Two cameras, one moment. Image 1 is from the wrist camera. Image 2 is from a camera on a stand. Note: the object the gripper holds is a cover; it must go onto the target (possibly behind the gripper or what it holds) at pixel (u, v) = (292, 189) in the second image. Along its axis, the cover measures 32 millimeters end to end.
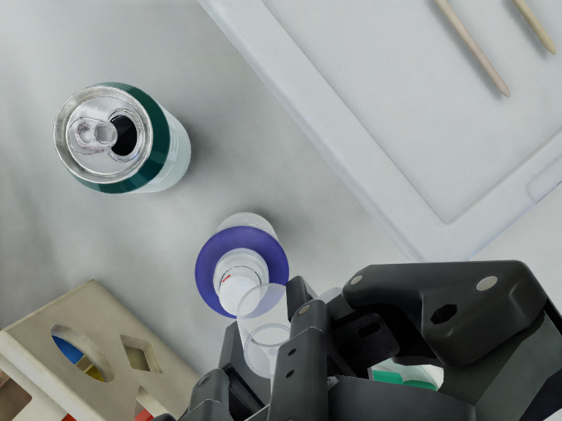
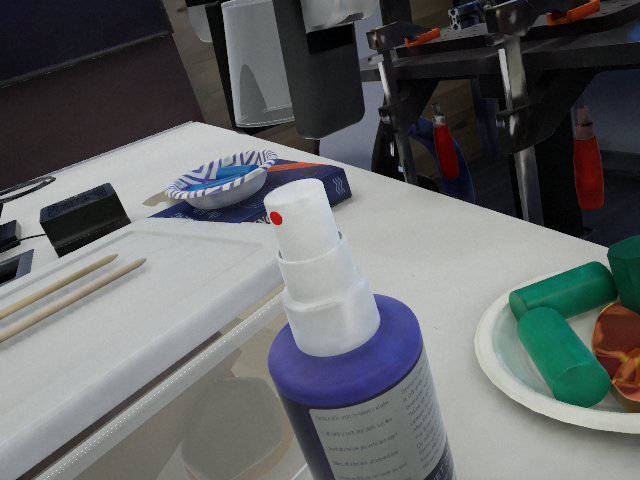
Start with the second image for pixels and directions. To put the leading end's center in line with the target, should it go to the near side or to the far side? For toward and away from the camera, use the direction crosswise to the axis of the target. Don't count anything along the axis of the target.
Near side
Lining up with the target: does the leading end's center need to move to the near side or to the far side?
Near side
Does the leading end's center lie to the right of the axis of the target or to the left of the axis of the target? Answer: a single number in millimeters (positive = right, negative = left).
3.3
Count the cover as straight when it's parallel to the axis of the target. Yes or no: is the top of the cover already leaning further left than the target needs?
no
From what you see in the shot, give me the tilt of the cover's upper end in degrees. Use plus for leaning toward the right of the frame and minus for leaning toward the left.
6°
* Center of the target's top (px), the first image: (239, 295)
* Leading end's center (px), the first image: (270, 315)
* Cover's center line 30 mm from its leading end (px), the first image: (273, 349)
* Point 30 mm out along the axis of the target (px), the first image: (237, 314)
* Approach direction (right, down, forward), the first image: [-0.06, -0.05, 1.00]
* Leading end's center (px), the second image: (279, 115)
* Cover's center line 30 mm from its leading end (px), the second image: (256, 3)
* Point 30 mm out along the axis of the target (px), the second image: (257, 84)
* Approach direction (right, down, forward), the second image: [0.28, 0.87, 0.39]
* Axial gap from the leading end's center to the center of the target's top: 18.7 mm
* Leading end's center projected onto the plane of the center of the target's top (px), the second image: (299, 175)
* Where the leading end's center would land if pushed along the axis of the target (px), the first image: (268, 303)
